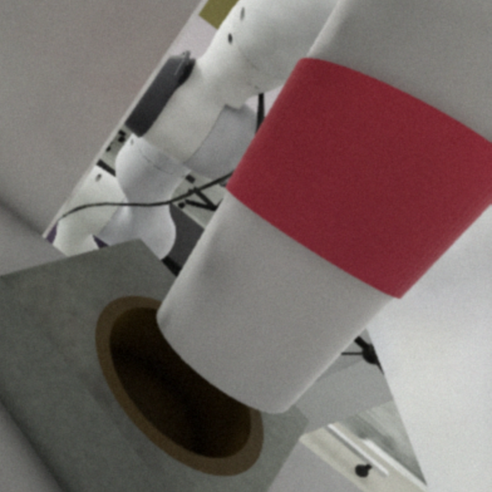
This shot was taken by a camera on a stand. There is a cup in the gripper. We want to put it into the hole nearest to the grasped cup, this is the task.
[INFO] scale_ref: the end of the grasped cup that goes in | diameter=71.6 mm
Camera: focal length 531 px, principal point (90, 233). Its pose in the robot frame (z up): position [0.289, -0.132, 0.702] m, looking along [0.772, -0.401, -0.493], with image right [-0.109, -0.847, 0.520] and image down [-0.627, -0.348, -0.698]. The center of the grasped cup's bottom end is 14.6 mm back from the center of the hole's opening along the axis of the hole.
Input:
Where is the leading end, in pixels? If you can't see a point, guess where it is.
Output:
(221, 355)

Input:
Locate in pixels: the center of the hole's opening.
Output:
(181, 375)

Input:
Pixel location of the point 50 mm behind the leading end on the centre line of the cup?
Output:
(289, 264)

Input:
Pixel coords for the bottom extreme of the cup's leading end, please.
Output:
(288, 408)

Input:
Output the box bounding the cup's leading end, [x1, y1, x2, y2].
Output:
[155, 307, 289, 414]

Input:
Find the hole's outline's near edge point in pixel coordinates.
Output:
(140, 412)

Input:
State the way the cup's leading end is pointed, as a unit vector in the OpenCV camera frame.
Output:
[-0.49, 0.82, 0.28]

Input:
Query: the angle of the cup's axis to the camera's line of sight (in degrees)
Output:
71°

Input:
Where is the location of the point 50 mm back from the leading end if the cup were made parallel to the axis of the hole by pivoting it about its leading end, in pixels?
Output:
(302, 281)

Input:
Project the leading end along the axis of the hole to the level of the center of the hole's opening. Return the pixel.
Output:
(200, 374)

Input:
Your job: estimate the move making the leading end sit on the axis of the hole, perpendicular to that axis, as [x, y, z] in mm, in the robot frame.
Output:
[-3.8, 12.2, 0.0]

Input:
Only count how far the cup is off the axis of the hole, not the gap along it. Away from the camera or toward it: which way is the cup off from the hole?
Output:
away

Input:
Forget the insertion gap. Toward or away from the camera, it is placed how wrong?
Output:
Too far away from the camera

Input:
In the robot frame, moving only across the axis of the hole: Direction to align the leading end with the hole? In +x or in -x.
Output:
-x

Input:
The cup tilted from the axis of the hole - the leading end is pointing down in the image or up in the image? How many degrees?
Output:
down, 10°

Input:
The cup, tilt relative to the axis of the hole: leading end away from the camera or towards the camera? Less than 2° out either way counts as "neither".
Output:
towards

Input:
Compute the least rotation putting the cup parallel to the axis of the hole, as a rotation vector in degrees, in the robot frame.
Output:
[-1, -14, 0]
